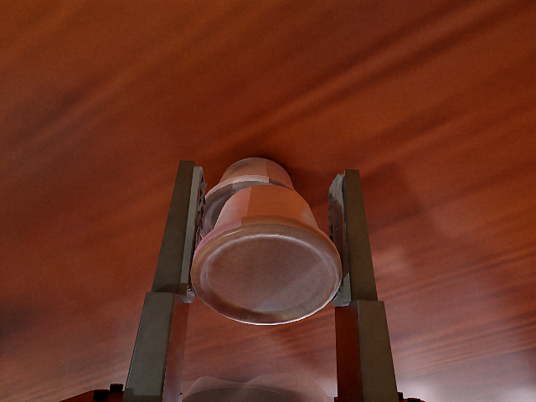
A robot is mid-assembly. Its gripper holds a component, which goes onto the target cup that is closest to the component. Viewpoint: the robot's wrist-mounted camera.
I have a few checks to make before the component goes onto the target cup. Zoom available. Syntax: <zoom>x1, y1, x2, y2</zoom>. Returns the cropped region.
<zoom>160, 0, 460, 300</zoom>
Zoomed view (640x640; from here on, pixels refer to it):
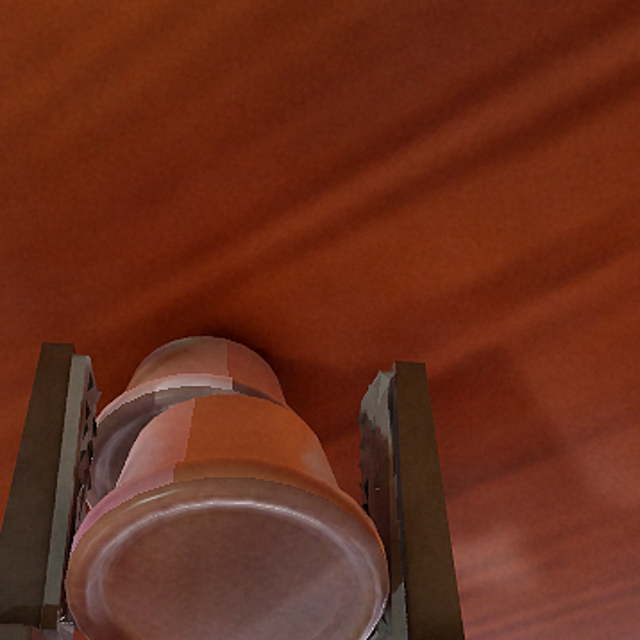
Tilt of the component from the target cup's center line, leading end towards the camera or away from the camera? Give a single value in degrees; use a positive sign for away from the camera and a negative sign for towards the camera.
1
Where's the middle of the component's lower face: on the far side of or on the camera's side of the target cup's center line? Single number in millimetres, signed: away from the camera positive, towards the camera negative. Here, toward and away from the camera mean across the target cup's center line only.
-11
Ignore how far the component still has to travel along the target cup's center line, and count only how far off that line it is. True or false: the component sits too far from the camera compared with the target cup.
False
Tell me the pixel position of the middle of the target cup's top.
[199, 488]
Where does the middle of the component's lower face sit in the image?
[227, 470]
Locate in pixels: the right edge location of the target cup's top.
[320, 493]
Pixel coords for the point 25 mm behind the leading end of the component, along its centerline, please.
[227, 599]
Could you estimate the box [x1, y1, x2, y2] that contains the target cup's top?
[78, 390, 320, 568]
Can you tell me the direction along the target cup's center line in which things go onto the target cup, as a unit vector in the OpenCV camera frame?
[0.01, -0.62, 0.78]
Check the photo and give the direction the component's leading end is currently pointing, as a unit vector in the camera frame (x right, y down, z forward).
[0.00, -0.61, 0.79]
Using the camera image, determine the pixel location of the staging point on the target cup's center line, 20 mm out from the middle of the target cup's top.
[193, 578]
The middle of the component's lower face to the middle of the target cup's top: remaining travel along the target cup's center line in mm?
8 mm
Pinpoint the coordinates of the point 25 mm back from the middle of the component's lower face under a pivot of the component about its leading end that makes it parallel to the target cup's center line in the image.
[223, 600]
